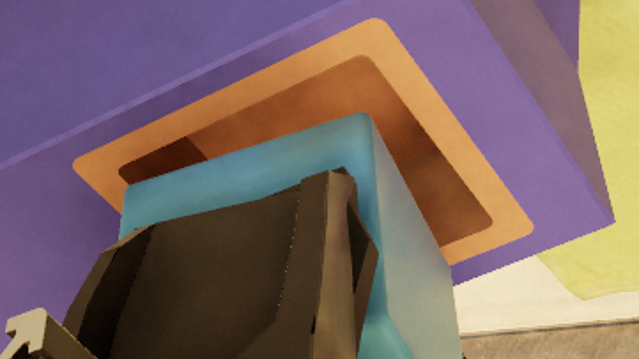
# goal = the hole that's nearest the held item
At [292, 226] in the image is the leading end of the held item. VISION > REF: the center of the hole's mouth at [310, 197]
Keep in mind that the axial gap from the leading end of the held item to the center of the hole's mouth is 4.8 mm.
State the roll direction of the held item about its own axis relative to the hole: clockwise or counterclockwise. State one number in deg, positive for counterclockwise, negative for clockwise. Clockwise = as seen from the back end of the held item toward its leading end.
-8
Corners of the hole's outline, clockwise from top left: [112, 168], [365, 51], [496, 224], [264, 317]
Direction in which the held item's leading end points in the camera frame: [-0.04, -0.69, 0.72]
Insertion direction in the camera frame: [-0.05, -0.69, 0.72]
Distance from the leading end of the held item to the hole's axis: 2.2 mm
